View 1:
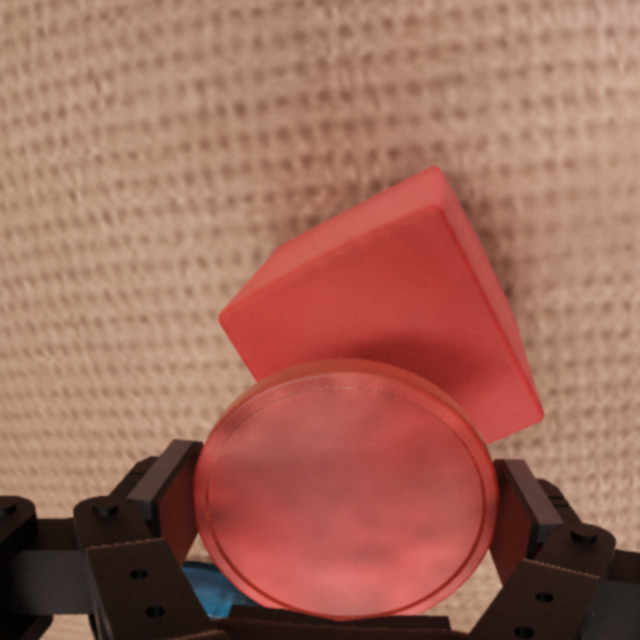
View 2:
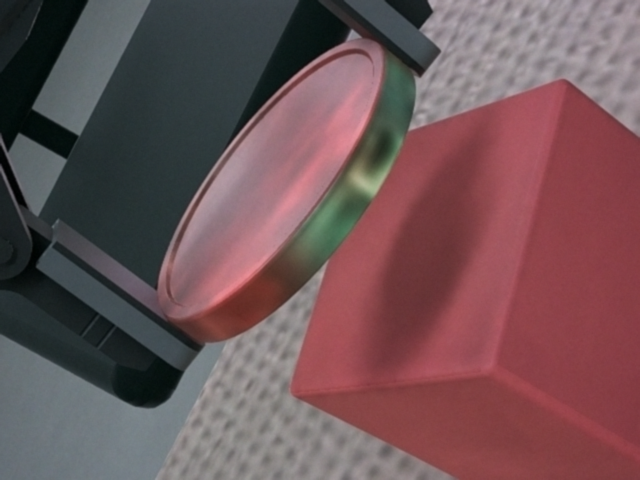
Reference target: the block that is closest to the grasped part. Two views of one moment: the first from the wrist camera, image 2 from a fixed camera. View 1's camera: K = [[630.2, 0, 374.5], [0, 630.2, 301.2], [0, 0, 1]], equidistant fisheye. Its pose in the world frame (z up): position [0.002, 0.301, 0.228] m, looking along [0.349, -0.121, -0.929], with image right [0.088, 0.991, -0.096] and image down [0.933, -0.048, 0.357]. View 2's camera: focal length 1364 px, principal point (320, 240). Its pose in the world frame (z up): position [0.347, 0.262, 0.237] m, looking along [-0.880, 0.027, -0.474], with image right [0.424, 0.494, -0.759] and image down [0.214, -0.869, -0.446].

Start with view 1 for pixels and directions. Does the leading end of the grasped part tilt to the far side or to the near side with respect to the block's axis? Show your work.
If it were straight, the grasped part would be seen about 40° from end-on
It's seen about 31° from end-on
Its tail end leans 40 - 31 = 9° to the near side, so its leading end points to the far side
Answer: Far side
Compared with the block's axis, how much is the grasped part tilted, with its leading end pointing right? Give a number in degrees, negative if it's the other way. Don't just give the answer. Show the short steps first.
Leading end at (345, 497)
10 mm back along its center line: (344, 520)
If it were straight, that would be at (339, 524)
The difference has a component of 3.7 px right
At about 4.46 px/mm, that's 3.7 / 4.46 = 0.8 mm
Its tail end leans asin(0.8 / 10) = 5° that way, so its leading end points left
Answer: -5
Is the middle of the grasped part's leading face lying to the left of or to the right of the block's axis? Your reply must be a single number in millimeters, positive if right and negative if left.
-2.3
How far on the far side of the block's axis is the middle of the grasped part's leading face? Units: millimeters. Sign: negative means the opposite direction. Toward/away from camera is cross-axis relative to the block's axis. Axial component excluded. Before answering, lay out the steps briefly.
View 1: leading end at (345, 497), block at (381, 371)
View 2: leading end at (296, 198), block at (416, 242)
Let g be the gap along the axis, d the offset away from view 1's camera, and s the offset to the right in view 1
s ≈ -2.3 mm
In view 1 it looks 31.4 mm out along the axis: 0.47 g + 0.88 d + 0.01 s = 31.4
In view 2 it looks 25.7 mm out along the axis: 0.85 g - 0.52 d - 0.1 s = 25.7
Solving: g = 39.1 mm, d = 14.9 mm
Answer: 14.9
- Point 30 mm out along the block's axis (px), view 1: (370, 428)
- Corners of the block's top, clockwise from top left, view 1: (210, 315), (434, 198), (547, 421), (338, 504)
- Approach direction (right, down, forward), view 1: [0.10, -0.36, 0.93]
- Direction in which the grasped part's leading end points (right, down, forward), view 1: [-0.01, -0.24, 0.97]
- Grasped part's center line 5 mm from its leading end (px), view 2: (278, 184)
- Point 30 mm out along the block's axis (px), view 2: (316, 181)
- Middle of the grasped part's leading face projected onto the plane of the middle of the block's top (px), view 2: (433, 280)
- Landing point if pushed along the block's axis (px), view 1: (364, 414)
